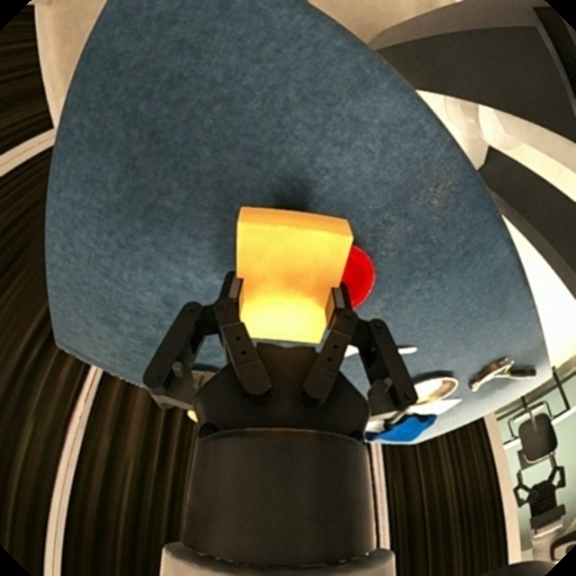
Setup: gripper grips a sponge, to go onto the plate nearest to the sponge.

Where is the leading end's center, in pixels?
[287, 273]

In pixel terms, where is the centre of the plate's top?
[320, 283]

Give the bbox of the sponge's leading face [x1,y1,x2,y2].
[241, 205, 348, 323]

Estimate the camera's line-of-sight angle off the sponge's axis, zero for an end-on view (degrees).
38

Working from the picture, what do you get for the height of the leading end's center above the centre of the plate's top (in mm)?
21.7

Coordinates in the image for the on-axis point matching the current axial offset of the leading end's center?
[322, 301]

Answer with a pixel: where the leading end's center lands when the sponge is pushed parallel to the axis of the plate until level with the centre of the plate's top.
[287, 256]

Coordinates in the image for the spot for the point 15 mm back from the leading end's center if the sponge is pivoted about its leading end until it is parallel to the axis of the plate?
[286, 287]

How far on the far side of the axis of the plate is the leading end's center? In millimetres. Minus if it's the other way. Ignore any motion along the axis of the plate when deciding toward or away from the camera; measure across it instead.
-32.9

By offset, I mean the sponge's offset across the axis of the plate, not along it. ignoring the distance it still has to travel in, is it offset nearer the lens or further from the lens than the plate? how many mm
nearer the lens, 32.9 mm

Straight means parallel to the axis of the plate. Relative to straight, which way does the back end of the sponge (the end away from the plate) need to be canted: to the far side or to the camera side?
Far side

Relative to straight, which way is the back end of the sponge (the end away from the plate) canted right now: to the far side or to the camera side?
Camera side
